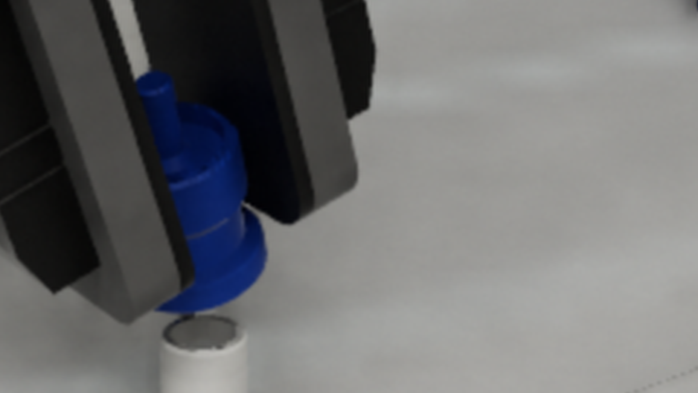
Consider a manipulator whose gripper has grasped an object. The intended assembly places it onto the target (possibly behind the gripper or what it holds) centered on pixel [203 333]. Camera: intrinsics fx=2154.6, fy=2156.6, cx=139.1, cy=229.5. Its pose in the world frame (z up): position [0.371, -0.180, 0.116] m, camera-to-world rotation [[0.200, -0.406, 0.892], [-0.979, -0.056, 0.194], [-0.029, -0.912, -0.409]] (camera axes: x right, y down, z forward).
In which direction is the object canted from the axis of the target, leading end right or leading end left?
Right

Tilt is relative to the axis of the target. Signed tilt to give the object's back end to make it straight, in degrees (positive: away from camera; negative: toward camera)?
+14.6°

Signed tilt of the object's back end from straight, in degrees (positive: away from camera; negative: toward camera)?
-14.6°

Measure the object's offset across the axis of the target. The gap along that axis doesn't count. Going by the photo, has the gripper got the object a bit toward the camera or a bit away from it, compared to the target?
A bit away from the camera, 2.0 mm.

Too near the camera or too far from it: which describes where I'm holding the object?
Too far from it.

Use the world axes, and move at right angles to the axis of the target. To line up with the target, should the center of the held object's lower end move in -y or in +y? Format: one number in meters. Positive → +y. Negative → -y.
-0.0011

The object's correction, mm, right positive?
0.8 mm

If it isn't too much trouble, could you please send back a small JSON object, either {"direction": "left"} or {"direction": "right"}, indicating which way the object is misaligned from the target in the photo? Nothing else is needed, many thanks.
{"direction": "left"}

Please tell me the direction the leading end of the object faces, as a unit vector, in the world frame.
[0.27, -0.11, -0.96]

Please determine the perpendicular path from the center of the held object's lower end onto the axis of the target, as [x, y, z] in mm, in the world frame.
[-1.8, -1.1, 0.0]

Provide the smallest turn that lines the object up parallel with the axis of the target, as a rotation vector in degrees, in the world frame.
[6, 16, 0]

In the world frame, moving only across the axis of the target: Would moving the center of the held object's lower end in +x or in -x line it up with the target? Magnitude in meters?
-x, 0.0018 m

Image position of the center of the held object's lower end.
x=193, y=266

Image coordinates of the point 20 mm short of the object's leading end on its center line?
x=155, y=95

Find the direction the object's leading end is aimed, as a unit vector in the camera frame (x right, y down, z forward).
[0.19, 0.77, 0.61]

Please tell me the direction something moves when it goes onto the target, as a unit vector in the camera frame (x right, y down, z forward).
[0.03, 0.91, 0.41]

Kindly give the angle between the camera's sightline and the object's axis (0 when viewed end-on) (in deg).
50.8°

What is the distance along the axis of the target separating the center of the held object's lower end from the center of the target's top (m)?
0.0061 m

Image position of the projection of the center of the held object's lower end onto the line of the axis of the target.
x=202, y=275

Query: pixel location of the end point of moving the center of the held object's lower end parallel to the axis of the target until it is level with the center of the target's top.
x=194, y=323
